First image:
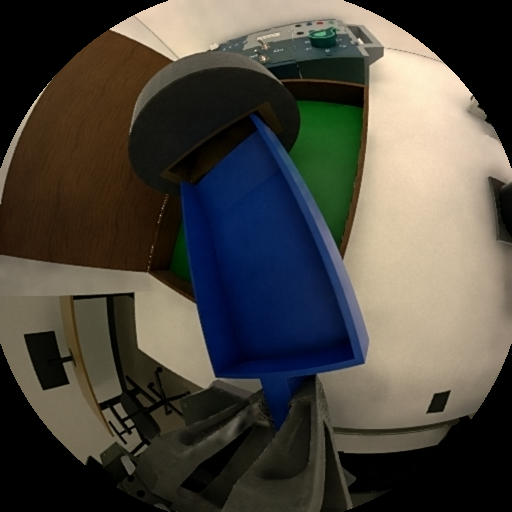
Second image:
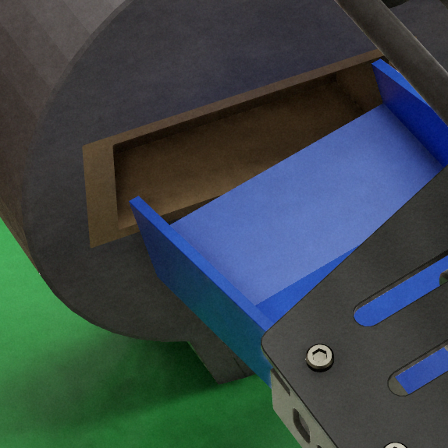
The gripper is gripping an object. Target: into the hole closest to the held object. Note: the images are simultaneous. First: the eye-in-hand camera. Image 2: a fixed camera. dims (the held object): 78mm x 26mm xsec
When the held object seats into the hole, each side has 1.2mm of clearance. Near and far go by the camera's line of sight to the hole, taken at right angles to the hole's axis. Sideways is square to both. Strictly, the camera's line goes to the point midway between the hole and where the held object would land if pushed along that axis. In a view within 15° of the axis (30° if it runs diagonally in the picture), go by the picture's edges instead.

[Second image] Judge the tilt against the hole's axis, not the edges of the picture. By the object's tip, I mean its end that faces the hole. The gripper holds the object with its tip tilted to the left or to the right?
The tip is tilted to the left.
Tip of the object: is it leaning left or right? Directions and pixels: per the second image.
Left.
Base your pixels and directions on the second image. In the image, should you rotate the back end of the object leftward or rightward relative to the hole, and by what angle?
Leftward, 6°
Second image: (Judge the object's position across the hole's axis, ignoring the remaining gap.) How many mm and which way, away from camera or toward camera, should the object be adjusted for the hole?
3.6 mm toward the camera.
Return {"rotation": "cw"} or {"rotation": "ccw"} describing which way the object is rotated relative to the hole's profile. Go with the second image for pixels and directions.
{"rotation": "ccw"}
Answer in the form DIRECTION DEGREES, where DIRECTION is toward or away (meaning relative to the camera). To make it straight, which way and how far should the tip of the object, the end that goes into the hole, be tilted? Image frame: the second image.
toward 7
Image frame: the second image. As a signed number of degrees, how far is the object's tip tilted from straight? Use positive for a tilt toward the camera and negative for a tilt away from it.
-7°
